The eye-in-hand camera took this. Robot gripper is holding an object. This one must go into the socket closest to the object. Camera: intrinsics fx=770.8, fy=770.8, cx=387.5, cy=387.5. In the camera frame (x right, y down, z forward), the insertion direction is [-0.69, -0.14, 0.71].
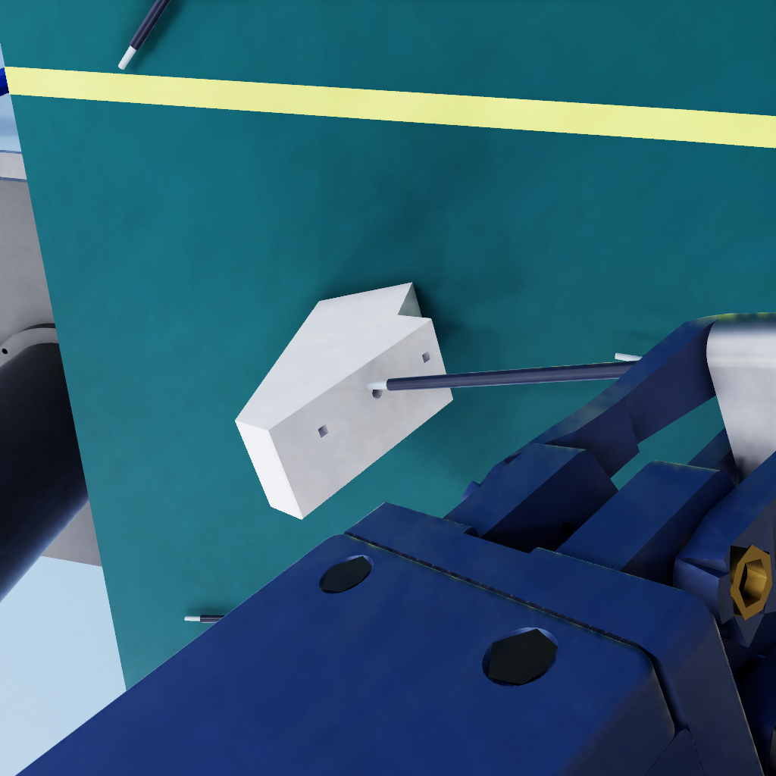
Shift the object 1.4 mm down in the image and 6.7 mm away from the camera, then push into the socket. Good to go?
No. Tilt the object's tail end 10 deg down in the image, pivoting on its leading end. Then make that move, and guide it straight in.
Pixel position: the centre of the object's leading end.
[369, 386]
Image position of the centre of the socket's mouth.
[377, 392]
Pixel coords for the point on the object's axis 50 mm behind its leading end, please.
[489, 378]
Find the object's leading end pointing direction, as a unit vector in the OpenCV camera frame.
[-0.70, 0.04, 0.72]
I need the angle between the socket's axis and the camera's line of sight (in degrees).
44 deg
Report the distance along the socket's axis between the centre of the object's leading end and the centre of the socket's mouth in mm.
2.6 mm
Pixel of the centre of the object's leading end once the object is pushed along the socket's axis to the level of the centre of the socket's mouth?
[364, 385]
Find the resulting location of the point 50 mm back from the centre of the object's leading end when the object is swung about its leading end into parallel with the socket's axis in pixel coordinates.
[488, 410]
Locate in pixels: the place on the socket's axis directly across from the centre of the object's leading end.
[382, 393]
